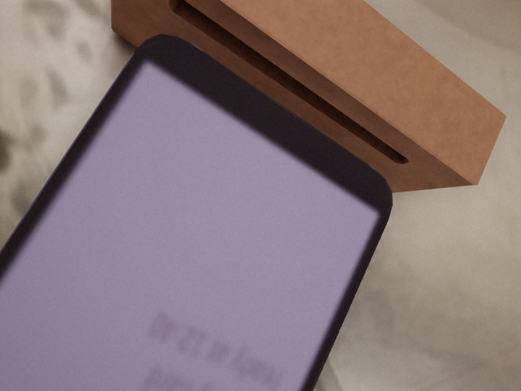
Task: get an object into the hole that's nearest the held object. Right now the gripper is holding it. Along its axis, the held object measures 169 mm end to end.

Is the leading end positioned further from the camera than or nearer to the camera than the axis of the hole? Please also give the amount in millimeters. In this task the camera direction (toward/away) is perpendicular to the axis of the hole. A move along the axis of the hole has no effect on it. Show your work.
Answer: Leading end at (287, 113), hole at (295, 88)
Gap along the axis ≈ 9.2 mm
Pushed straight in, it lands at (303, 83)
Its miss has a component of 8.6 px nearer to the camera
Scale that way ≈ 1.8 px/mm
Offset = 8.6 / 1.8 = 4.8 mm
Final answer: nearer, 4.8 mm
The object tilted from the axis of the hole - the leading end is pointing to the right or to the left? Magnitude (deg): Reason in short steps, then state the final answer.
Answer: Leading end at (287, 113)
50 mm back along its center line: (187, 296)
If it were straight, that would be at (186, 295)
The difference has a component of 1.2 px to the right
At about 4.47 px/mm, that's 1.2 / 4.47 = 0.3 mm
Its back end leans asin(0.3 / 50) = 0° that way
Final answer: 0°
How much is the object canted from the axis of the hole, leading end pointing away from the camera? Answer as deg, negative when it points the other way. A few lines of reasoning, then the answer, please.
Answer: If it were straight, the object would be seen about 67° from end-on
It's seen about 65° from end-on
Its back end leans 67 - 65 = 2° nearer to the camera, so its leading end points further from the camera
Final answer: 2
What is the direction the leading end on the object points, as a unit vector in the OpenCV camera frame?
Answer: [0.46, -0.86, 0.23]
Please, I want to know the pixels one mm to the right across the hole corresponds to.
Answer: 3.8
